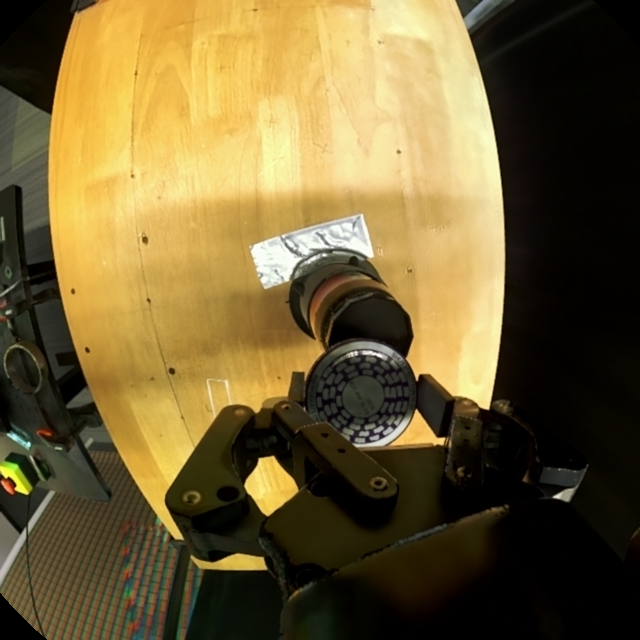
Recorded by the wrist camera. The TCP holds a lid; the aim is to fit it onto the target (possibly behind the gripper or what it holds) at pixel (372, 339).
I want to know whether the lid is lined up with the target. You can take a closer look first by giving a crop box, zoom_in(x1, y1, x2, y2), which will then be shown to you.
zoom_in(230, 250, 450, 470)
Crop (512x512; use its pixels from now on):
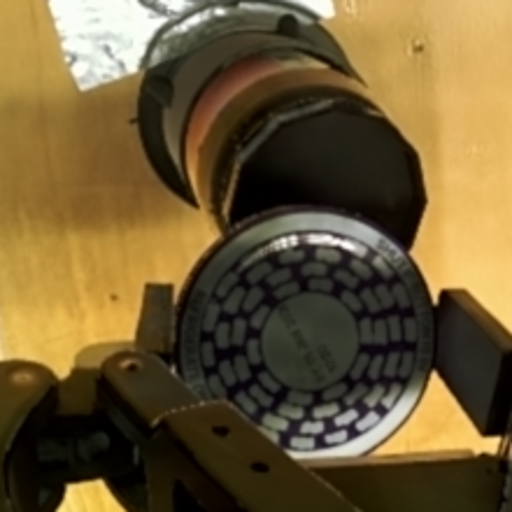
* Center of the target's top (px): x=332, y=209
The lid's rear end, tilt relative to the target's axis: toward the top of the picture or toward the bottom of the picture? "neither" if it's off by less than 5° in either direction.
Up
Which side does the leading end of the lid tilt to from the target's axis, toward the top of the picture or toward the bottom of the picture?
Down
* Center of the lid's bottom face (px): x=304, y=338
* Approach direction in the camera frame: [-0.11, -0.28, 0.95]
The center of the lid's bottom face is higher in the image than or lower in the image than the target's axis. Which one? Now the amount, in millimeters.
Lower, 22.3 mm
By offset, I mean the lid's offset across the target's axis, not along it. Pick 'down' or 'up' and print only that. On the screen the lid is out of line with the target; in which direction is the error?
down
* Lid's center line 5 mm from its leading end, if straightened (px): x=309, y=348
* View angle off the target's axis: 26°
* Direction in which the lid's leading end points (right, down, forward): [-0.06, 0.15, 0.99]
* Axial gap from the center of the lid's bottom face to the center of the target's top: 32.4 mm
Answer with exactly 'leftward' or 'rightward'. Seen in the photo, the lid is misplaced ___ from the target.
leftward
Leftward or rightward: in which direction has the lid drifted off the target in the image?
Leftward
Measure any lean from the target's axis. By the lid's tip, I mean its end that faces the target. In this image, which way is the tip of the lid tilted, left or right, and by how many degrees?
Right, 3 degrees
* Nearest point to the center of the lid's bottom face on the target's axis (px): x=369, y=254
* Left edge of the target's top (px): x=227, y=213
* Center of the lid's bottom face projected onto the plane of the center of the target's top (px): x=278, y=282
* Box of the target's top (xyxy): [227, 105, 428, 301]
